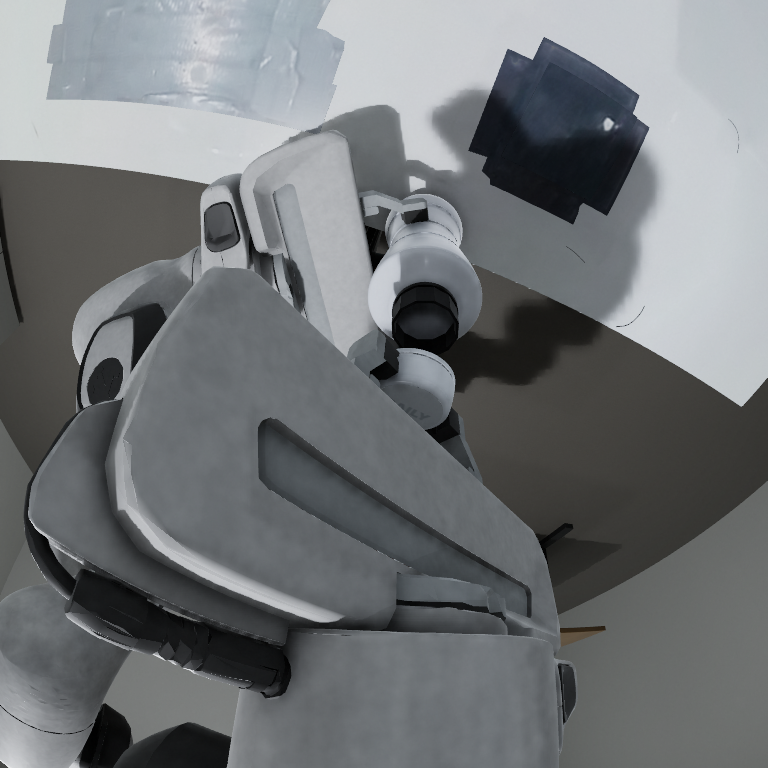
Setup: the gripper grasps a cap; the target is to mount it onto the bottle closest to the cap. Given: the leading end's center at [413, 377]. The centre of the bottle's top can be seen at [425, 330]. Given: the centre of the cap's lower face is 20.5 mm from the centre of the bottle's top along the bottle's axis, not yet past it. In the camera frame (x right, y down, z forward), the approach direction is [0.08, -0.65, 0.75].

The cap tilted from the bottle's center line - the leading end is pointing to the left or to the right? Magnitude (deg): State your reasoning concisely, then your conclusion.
Leading end at [413, 377]
10 mm back along its center line: [410, 393]
If it were straight, that would be at [413, 391]
The difference has a component of 2.9 px to the left
At about 2.15 px/mm, that's 2.9 / 2.15 = 1.3 mm
Its back end leans asin(1.3 / 10) = 7° that way, so its leading end points to the right
Final answer: right, 7 degrees
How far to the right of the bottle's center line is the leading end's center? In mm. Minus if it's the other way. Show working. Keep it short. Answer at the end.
Leading end at [413, 377], bottle at [425, 330]
Gap along the axis ≈ 20.5 mm
Pushed straight on, it lands at [414, 352]
Its miss has a component of 10.1 px to the left
Scale that way ≈ 1.95 px/mm
Offset = 10.1 / 1.95 = 5.2 mm
Final answer: -5.2
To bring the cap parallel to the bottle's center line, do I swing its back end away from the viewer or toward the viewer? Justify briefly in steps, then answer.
If it were straight, the cap would be seen about 40° from end-on
It's seen about 48° from end-on
Its back end leans 48 - 40 = 8° away from the viewer, so its leading end points toward the viewer
Final answer: toward
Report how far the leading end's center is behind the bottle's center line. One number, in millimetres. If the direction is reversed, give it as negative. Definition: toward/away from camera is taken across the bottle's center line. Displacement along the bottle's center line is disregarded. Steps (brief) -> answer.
Leading end at [413, 377], bottle at [425, 330]
Gap along the axis ≈ 20.5 mm
Pushed straight on, it lands at [414, 352]
Its miss has a component of 22.8 px away from the viewer
Scale that way ≈ 1.61 px/mm
Offset = 22.8 / 1.61 = 14.2 mm
Final answer: 14.2
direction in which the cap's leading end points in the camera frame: [0.21, -0.74, 0.64]
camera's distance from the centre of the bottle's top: 19.2 cm
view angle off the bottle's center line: 33 degrees
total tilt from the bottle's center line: 11 degrees
